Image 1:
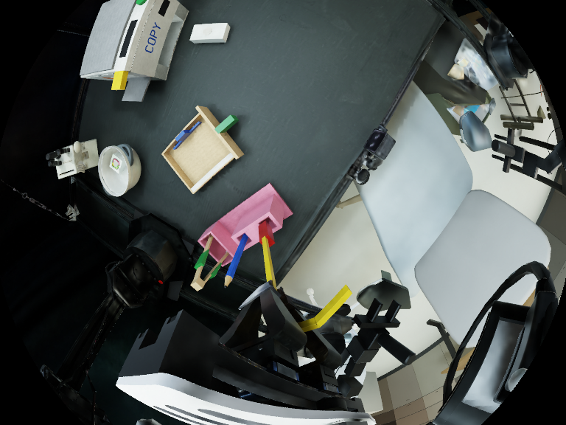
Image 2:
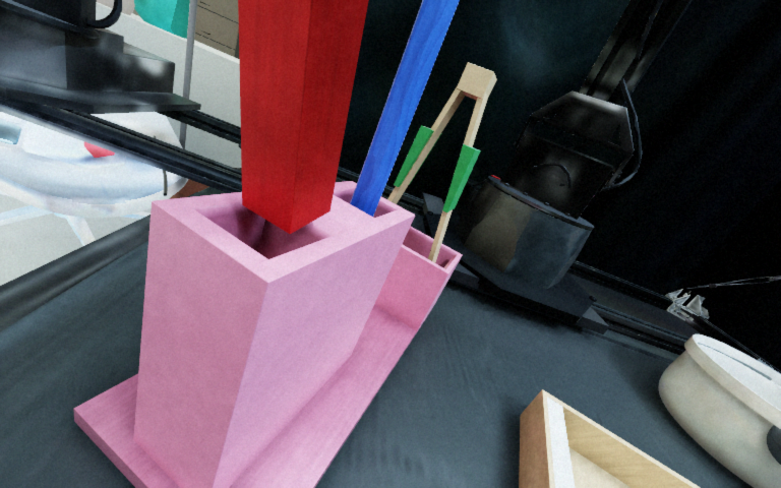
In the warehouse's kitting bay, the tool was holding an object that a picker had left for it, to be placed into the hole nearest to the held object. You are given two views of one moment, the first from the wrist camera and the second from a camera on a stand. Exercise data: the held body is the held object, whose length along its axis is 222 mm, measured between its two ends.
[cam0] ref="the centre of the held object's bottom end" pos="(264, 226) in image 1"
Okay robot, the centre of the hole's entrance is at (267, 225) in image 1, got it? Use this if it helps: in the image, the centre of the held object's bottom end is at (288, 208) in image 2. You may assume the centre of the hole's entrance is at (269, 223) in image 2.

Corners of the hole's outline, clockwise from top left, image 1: (257, 223), (268, 216), (277, 226), (266, 233)
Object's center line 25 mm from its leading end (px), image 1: (265, 232)
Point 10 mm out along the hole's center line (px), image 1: (266, 228)
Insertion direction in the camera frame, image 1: [0.05, -0.41, 0.91]
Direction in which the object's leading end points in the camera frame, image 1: [-0.14, -0.28, 0.95]
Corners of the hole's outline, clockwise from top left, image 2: (197, 209), (269, 199), (329, 235), (268, 257)
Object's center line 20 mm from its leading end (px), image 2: (295, 130)
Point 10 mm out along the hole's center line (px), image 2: (278, 186)
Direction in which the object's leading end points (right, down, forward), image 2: [-0.27, 0.76, 0.59]
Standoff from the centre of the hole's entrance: 4.6 mm
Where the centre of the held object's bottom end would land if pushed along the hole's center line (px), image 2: (283, 224)
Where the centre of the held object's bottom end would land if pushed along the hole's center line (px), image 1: (265, 225)

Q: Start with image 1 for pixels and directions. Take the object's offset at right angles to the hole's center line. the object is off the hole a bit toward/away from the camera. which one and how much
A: away, 1.4 mm

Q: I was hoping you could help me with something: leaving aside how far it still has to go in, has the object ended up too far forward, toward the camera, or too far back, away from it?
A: back

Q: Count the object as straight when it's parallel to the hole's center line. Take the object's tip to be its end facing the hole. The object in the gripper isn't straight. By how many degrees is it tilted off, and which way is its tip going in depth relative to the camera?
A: 11°, tip away from the camera

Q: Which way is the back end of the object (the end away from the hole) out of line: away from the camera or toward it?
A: Toward it

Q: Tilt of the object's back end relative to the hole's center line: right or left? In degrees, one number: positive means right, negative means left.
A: 8

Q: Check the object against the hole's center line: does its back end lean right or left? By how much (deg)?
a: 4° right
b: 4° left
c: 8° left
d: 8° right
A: d

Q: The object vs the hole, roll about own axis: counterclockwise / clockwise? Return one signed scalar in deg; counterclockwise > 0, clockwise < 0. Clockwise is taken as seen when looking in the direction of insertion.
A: 1

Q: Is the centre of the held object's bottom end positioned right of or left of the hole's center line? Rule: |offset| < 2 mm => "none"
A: Left

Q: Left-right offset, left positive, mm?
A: 3.4 mm

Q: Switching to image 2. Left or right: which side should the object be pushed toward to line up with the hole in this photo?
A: left
